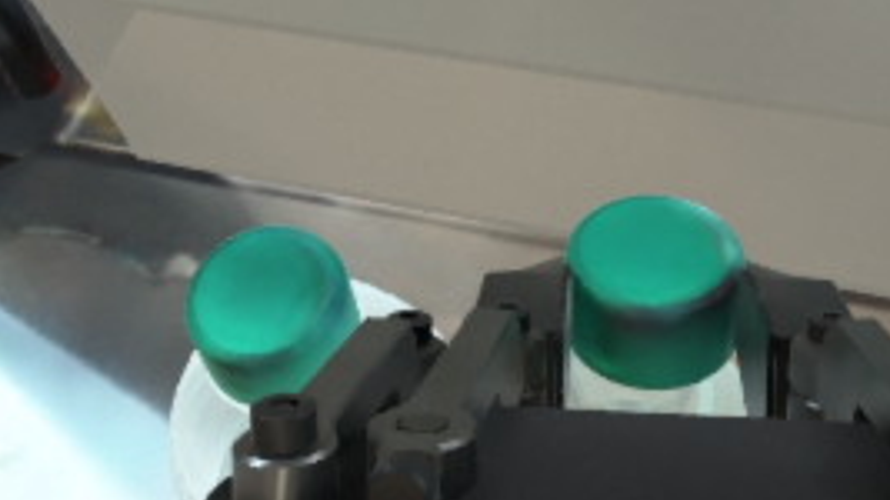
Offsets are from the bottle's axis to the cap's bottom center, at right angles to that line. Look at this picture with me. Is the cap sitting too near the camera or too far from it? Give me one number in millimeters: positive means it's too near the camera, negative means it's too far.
-2 mm

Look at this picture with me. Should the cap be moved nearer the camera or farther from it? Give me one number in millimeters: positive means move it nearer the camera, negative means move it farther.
+2 mm

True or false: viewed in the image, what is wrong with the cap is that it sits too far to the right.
True

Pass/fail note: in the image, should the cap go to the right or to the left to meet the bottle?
To the left

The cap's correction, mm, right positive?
-4 mm

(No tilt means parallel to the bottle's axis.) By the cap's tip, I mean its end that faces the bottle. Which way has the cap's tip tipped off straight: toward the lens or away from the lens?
Toward the lens, by 15°.
